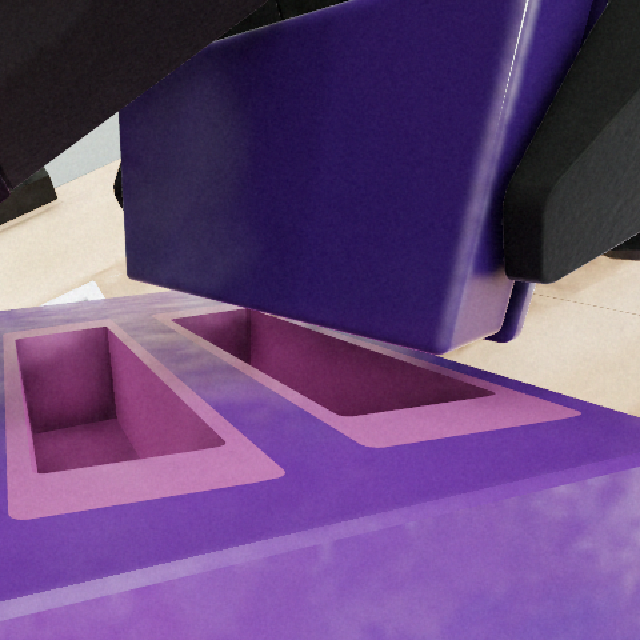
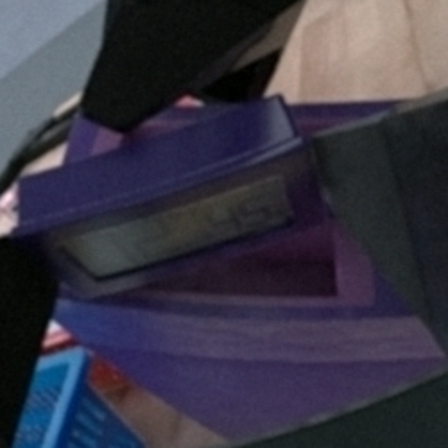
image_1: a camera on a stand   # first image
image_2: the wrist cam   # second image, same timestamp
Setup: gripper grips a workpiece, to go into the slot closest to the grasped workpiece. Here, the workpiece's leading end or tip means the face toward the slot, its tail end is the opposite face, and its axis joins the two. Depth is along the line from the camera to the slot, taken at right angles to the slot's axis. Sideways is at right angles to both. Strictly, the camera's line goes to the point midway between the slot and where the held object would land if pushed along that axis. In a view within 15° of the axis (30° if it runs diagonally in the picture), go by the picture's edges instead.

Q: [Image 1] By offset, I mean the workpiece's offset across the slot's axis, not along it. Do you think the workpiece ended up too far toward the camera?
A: Yes

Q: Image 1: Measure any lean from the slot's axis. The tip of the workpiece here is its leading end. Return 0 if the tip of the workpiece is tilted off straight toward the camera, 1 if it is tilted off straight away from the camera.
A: 1

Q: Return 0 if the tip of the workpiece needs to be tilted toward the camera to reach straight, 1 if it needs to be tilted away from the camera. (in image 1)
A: 0

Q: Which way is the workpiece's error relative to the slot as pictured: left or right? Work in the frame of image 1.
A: Left

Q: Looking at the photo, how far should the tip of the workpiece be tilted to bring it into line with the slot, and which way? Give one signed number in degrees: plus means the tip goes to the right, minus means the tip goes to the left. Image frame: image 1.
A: 3°
